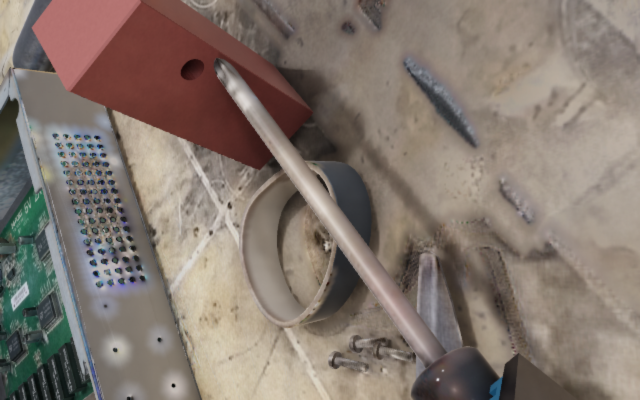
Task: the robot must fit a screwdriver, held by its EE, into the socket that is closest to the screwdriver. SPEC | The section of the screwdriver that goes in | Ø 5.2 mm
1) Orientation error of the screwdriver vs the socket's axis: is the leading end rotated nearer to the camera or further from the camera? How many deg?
1° nearer
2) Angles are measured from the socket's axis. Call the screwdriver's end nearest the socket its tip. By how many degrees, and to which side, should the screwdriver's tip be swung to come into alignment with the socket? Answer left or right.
2 degrees, left
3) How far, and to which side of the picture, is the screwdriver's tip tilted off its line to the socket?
2° to the right
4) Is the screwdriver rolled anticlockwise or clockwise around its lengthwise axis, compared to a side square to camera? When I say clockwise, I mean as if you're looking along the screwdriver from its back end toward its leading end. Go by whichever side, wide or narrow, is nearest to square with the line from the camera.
Anticlockwise
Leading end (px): [216, 59]
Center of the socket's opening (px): [192, 69]
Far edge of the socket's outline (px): [198, 77]
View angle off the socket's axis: 45°
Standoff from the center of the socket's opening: 4 mm
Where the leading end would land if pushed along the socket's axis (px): [209, 50]
